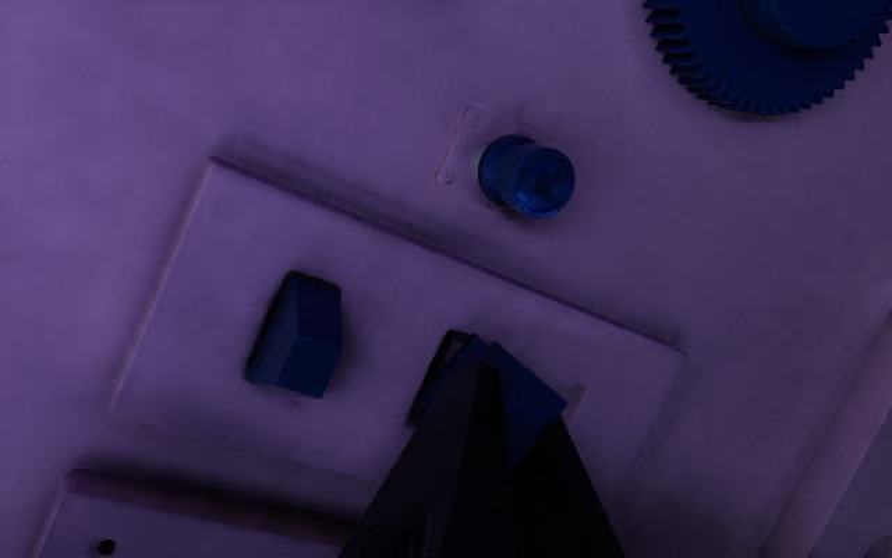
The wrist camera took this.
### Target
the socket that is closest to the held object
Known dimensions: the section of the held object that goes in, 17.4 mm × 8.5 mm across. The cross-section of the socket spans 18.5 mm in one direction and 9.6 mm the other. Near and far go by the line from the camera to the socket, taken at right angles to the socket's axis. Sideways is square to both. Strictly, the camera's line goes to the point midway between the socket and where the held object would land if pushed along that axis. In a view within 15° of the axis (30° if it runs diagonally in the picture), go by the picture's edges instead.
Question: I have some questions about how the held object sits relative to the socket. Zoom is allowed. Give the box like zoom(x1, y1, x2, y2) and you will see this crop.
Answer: zoom(370, 260, 560, 450)
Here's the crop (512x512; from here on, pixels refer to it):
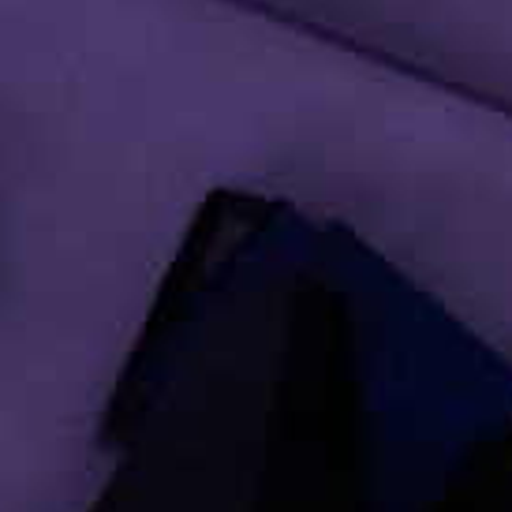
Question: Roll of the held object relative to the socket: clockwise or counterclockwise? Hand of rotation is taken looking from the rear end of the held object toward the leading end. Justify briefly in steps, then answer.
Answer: Across its leading end, its midline runs from (169, 399) to (316, 225)
Matched to the socket, that would run from (196, 412) to (290, 210)
So it's rolled about 17° clockwise
Final answer: clockwise
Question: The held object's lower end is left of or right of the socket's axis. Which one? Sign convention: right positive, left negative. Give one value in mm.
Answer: 2.3
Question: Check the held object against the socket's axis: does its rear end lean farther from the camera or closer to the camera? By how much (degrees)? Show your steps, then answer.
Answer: Leading end at (243, 312)
20 mm back along its center line: (348, 425)
If it were straight, that would be at (349, 428)
The difference has a component of 3.2 px closer to the camera
At about 11.98 px/mm, that's 3.2 / 11.98 = 0.3 mm
Its rear end leans asin(0.3 / 20) = 1° that way, so its leading end points farther from the camera
Final answer: closer, 1°
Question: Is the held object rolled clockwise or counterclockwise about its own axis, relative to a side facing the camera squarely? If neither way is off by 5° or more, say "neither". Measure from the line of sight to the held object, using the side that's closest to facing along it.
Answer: counterclockwise
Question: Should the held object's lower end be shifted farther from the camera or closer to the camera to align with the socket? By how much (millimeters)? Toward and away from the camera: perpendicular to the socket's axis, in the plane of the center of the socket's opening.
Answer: farther, 2.5 mm
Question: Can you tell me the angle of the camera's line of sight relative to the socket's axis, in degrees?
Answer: 33°
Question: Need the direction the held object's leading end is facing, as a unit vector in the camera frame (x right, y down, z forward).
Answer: [-0.34, -0.28, 0.90]
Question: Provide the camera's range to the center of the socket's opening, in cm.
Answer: 17.2 cm
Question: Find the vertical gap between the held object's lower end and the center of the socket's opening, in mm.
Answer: 2.6 mm
